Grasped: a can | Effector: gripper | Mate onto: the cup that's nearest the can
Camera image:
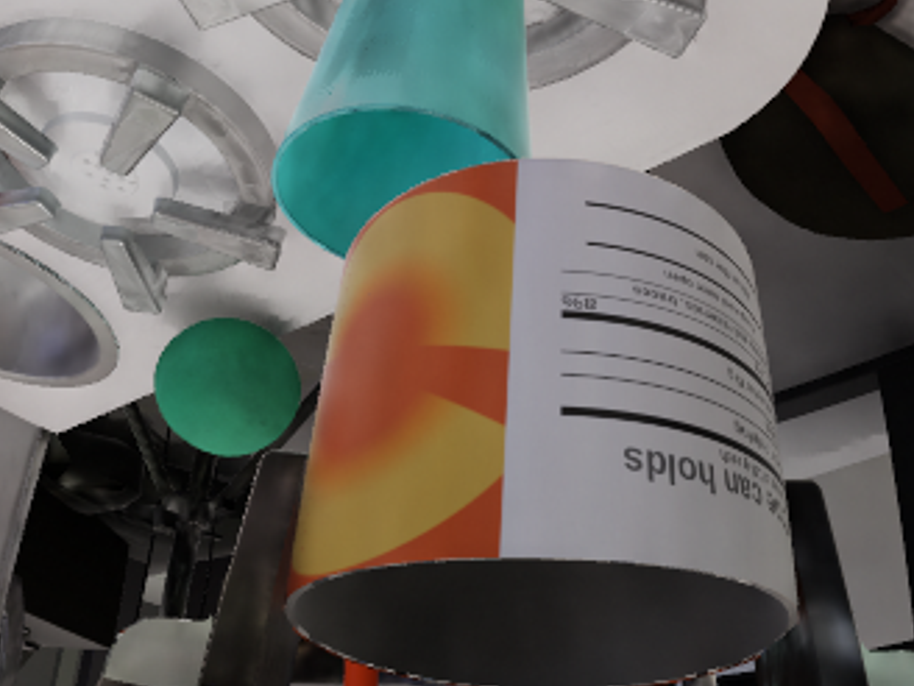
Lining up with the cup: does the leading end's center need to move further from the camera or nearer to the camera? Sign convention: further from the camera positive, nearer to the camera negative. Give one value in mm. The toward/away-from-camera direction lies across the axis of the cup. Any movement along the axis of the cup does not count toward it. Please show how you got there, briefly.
Leading end at (547, 299), cup at (401, 200)
Gap along the axis ≈ 23.7 mm
Pushed straight on, it lands at (551, 183)
Its miss has a component of 31.5 px nearer to the camera
Scale that way ≈ 3.54 px/mm
Offset = 31.5 / 3.54 = 8.9 mm
Answer: 8.9
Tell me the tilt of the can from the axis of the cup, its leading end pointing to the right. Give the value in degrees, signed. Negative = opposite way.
0
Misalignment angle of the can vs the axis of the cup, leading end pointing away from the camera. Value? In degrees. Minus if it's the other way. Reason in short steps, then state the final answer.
If it were straight, the can would be seen about 58° from end-on
It's seen about 54° from end-on
Its tail end leans 58 - 54 = 4° nearer to the camera, so its leading end points further from the camera
Answer: 4
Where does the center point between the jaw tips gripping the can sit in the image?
(544, 484)
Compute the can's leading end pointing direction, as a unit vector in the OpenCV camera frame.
[0.05, -0.72, 0.69]
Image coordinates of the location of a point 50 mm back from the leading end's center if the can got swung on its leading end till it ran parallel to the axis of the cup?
(535, 612)
